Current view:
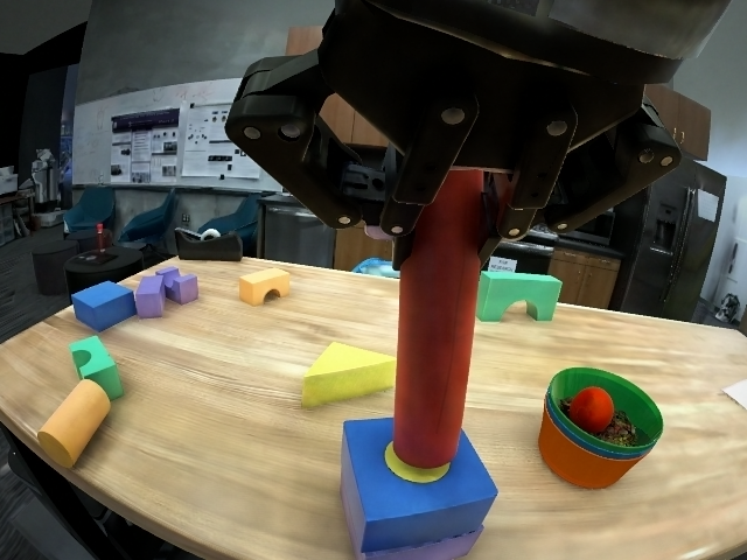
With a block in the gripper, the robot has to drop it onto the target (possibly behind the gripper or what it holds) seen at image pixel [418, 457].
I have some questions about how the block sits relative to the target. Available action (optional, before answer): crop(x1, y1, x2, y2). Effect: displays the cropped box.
crop(310, 200, 610, 500)
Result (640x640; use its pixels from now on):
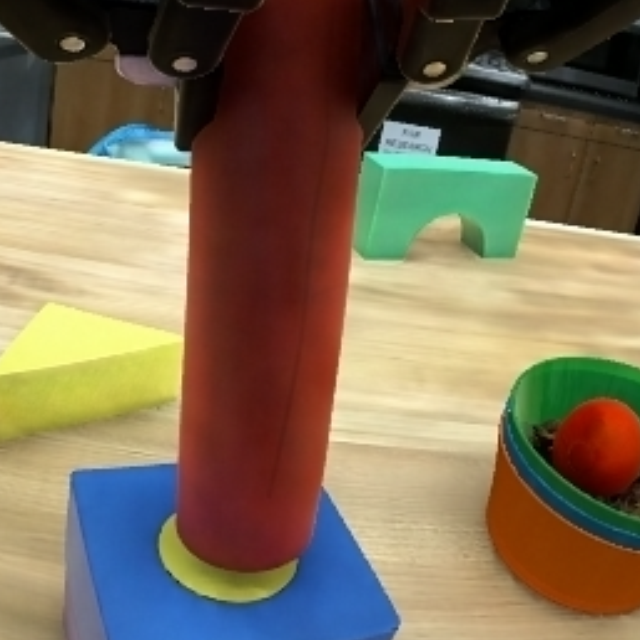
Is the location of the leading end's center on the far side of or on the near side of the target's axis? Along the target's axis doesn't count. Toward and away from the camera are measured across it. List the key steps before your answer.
Leading end at [244, 526], target at [229, 547]
Gap along the axis ≈ 5.5 mm
Pushed straight on, it lands at [240, 540]
Its miss has a component of 10.2 px to the far side
Scale that way ≈ 2.56 px/mm
Offset = 10.2 / 2.56 = 4.0 mm
Answer: Far side
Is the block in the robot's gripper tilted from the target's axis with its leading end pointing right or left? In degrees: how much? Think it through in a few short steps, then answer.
Leading end at [244, 526]
50 mm back along its center line: [261, 372]
If it were straight, that would be at [282, 380]
The difference has a component of 23.1 px left
At about 4.22 px/mm, that's 23.1 / 4.22 = 5.5 mm
Its back end leans asin(5.5 / 50) = 6° that way, so its leading end points right
Answer: 6 deg right
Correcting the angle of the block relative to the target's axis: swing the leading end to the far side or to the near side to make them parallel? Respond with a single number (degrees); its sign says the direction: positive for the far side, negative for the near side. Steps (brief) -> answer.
If it were straight, the block would be seen about 45° from end-on
It's seen about 48° from end-on
Its back end leans 48 - 45 = 3° to the far side, so its leading end points to the near side
Answer: 3
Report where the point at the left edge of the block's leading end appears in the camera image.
[177, 515]
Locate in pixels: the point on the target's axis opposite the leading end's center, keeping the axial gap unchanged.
[233, 534]
